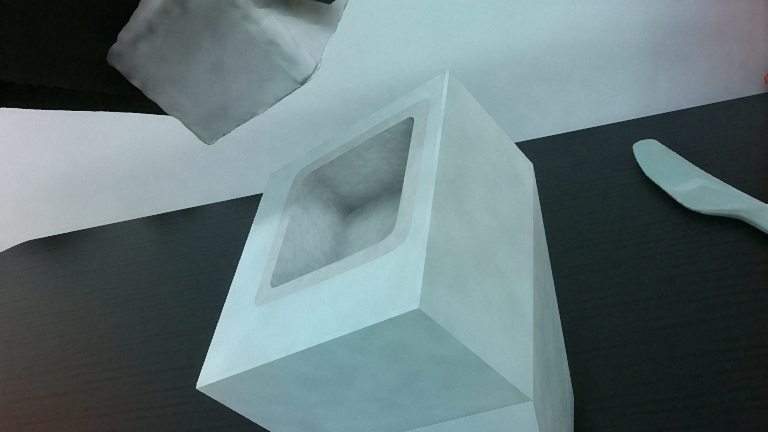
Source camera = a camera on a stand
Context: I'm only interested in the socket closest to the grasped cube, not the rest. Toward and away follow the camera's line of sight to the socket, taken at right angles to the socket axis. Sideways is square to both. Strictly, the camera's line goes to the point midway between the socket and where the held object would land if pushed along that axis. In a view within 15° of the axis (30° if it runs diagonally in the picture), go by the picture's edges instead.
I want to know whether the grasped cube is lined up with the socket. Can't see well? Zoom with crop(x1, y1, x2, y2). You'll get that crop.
crop(170, 0, 580, 410)
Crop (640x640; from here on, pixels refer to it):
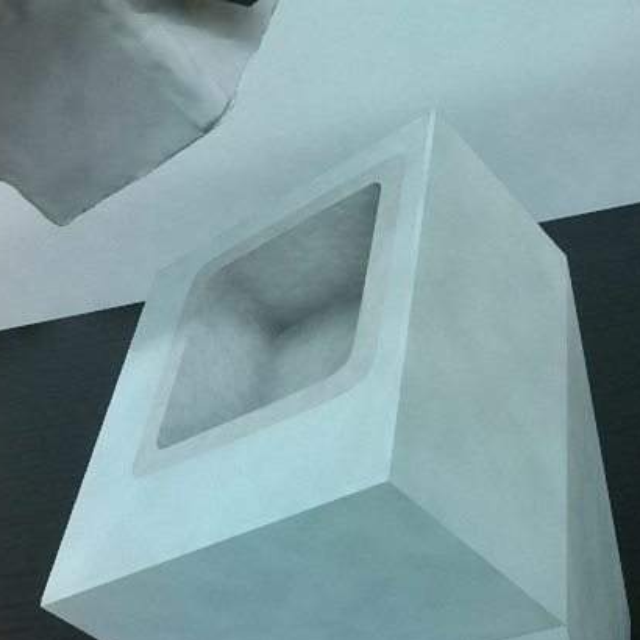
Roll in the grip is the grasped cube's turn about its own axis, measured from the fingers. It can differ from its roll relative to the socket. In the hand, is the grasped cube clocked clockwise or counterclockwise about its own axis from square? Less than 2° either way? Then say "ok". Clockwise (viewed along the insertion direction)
ok
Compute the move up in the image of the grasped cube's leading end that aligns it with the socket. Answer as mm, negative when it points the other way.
-13.4
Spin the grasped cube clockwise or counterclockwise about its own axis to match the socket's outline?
Counterclockwise
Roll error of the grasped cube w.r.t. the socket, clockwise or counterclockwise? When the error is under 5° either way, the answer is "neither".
neither
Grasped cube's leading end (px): (183, 102)
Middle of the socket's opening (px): (268, 314)
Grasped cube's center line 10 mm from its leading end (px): (124, 47)
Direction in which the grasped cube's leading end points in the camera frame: [0.65, 0.57, 0.49]
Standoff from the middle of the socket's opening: 29.5 mm
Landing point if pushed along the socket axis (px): (332, 244)
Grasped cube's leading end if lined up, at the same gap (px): (112, 180)
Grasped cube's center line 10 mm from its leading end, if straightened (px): (125, 47)
